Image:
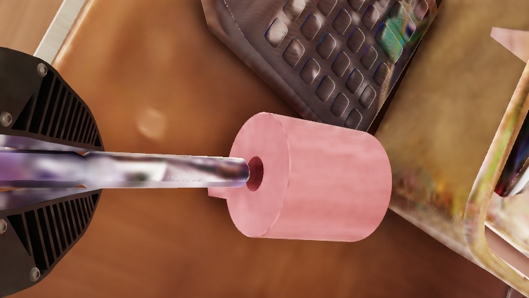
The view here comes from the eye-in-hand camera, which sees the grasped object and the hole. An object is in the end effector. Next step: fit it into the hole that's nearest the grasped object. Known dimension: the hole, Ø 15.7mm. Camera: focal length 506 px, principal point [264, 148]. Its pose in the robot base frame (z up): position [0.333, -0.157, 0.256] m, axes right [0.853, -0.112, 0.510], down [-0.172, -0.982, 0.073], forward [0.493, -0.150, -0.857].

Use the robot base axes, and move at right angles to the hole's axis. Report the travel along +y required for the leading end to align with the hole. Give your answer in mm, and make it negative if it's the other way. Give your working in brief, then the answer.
Move toward the bottom of the picture ≈ 0.0 mm, along [-0.30, -0.95, 0.05]
Move to the far side ≈ -3.8 mm, along [-0.02, -0.05, -1.00]
y: 0.0 × -0.95 + -3.8 × -0.05 = 0.2 mm
Answer: 0.2
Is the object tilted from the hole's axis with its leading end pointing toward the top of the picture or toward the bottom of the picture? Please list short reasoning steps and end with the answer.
Leading end at [245, 172]
50 mm back along its center line: [136, 170]
If it were straight, that would be at [136, 159]
The difference has a component of 11.2 px toward the bottom of the picture
At about 2.53 px/mm, that's 11.2 / 2.53 = 4.4 mm
Its back end leans asin(4.4 / 50) = 5° that way, so its leading end points toward the top of the picture
Answer: up
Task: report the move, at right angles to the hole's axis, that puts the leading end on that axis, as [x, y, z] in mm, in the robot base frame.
[0.1, 0.2, 3.8]
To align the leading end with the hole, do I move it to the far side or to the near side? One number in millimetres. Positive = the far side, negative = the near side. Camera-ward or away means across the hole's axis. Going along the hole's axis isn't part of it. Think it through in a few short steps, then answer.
Leading end at [245, 172], hole at [254, 173]
Gap along the axis ≈ 2.5 mm
Pushed straight in, it lands at [250, 173]
Its miss has a component of 4.3 px to the far side
Scale that way ≈ 1.12 px/mm
Offset = 4.3 / 1.12 = 3.8 mm
Answer: -3.8
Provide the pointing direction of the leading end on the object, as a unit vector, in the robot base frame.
[0.98, -0.21, -0.02]
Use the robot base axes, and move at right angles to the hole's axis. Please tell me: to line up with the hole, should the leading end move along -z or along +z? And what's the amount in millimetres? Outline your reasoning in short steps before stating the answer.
Move toward the bottom of the picture ≈ 0.0 mm, along [-0.30, -0.95, 0.05]
Move to the far side ≈ -3.8 mm, along [-0.02, -0.05, -1.00]
z: 0.0 × 0.05 + -3.8 × -1.0 = 3.8 mm
Answer: 3.8 mm +z
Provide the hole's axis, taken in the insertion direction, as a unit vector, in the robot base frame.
[0.95, -0.30, 0.00]
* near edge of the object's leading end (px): [251, 173]
